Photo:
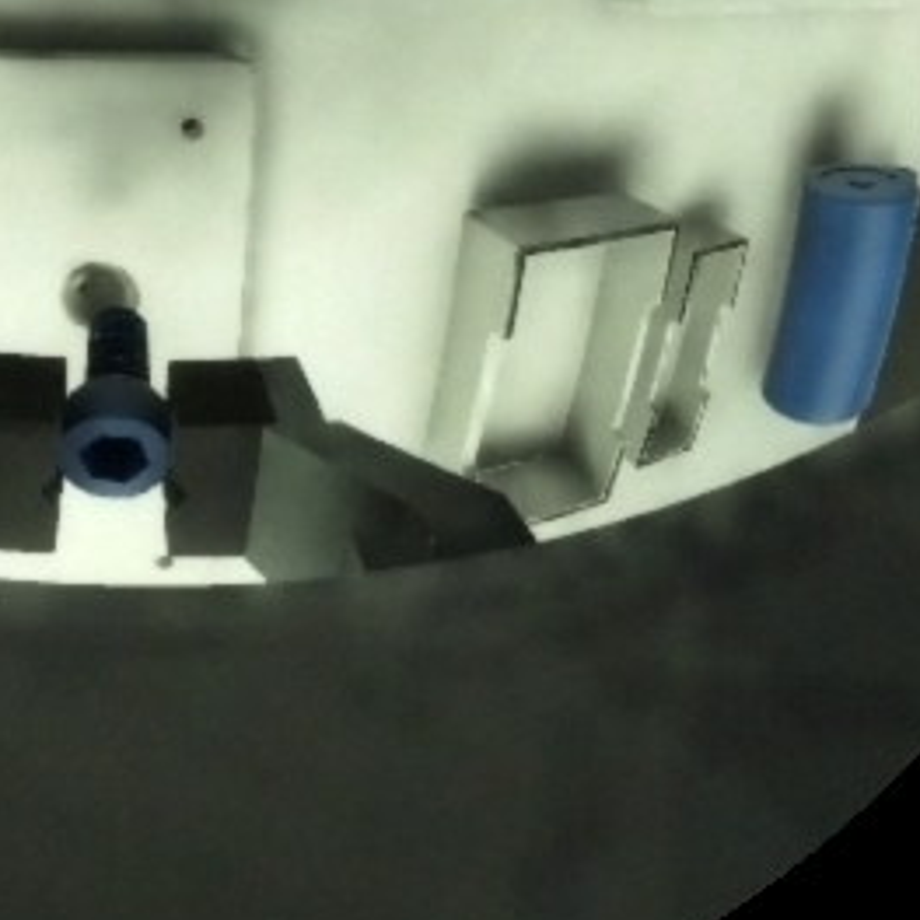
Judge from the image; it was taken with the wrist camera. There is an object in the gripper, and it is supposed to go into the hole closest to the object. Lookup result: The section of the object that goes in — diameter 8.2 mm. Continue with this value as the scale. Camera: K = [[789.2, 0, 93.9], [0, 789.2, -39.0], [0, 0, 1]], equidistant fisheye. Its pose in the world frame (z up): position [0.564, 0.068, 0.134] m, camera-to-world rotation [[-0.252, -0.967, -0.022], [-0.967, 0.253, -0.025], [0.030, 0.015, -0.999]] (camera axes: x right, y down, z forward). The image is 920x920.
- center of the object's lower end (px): (118, 329)
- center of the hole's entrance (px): (101, 299)
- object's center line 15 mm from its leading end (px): (115, 391)
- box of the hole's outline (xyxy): [73, 275, 128, 323]
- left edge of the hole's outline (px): (73, 302)
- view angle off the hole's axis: 26°
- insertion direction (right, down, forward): [-0.03, -0.01, 1.00]
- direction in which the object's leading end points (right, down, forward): [0.05, -0.08, 1.00]
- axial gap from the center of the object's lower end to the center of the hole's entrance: 19.1 mm
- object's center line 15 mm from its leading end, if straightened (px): (125, 385)
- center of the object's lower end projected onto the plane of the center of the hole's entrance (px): (111, 276)
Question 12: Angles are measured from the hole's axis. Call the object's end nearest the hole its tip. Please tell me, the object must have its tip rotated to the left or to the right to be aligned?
To the left.
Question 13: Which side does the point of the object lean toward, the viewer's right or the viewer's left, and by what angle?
The viewer's right, 5°
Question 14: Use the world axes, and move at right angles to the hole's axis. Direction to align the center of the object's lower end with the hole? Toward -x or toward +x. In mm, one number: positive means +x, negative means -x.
-3.7
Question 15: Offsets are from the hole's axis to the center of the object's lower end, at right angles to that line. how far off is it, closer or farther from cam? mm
closer, 4.1 mm
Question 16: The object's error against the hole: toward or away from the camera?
Toward
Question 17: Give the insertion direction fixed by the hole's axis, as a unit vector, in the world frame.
[0.00, 0.00, -1.00]
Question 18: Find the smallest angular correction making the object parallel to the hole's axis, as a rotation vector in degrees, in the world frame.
[5, 3, 0]
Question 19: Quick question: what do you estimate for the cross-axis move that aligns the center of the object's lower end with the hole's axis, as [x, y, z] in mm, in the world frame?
[-3.7, 2.7, 0.0]
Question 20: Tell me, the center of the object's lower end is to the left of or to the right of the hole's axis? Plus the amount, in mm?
2.1 mm right
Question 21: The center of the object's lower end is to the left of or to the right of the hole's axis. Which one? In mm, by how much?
2.1 mm right
